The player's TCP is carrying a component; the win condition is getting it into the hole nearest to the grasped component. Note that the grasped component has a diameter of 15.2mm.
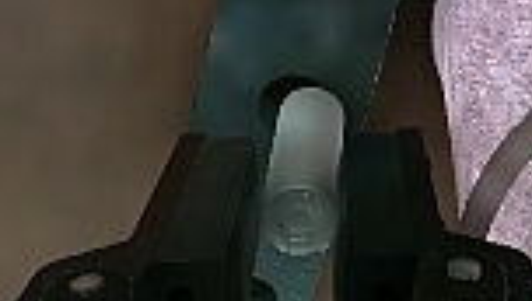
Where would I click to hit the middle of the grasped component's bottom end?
(311, 115)
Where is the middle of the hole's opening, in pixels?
(294, 108)
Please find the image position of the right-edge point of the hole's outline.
(331, 114)
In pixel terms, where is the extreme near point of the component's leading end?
(316, 86)
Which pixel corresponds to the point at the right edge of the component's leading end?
(343, 120)
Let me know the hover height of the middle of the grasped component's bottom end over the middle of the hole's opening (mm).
3 mm
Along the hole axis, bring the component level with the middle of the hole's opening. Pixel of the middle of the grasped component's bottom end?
(312, 109)
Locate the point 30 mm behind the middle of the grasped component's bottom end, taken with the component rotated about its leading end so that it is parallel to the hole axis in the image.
(299, 196)
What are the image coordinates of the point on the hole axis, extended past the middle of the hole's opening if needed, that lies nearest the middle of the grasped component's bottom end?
(293, 114)
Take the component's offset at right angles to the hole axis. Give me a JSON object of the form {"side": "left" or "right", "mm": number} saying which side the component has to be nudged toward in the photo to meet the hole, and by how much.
{"side": "left", "mm": 4}
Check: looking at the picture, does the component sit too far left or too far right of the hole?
Too far right
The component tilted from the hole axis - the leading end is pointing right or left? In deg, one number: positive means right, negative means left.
-0.8
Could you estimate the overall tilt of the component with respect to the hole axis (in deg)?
1.3 degrees
